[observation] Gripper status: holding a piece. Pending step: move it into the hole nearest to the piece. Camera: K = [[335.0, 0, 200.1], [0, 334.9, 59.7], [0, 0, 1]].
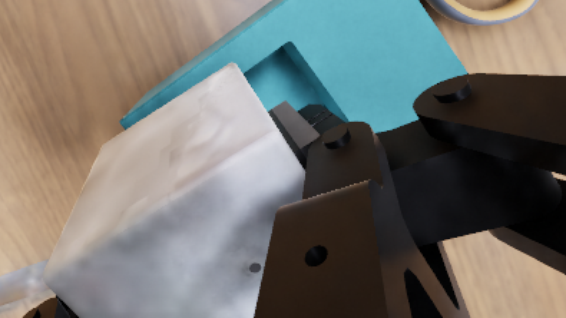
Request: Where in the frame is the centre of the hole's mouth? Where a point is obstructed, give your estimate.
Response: [271, 148]
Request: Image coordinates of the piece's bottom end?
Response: [208, 161]
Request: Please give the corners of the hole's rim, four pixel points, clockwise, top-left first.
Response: [163, 131], [290, 39], [381, 165], [253, 248]
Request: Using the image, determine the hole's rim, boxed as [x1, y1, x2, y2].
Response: [163, 39, 381, 248]
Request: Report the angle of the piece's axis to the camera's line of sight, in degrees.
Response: 31
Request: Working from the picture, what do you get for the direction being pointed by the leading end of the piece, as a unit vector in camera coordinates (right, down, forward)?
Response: [-0.06, -0.24, 0.97]
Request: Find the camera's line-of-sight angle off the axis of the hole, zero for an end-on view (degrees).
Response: 23
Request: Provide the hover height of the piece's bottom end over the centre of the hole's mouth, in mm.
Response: 6.5
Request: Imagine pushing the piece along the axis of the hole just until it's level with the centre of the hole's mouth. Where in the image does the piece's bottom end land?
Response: [209, 154]
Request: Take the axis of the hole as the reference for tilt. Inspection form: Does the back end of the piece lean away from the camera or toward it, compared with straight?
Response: The back end leans 8° away from the camera.
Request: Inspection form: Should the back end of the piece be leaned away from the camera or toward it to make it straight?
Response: The back end should be leaned 8° toward the camera.
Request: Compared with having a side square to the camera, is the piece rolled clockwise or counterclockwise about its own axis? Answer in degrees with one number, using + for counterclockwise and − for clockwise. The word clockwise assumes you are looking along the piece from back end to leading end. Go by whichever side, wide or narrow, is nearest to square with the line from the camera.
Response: 25
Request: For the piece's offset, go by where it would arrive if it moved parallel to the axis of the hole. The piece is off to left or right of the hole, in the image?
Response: Left
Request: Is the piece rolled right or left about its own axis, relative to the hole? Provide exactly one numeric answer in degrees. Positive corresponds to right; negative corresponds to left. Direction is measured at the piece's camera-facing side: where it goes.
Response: 4
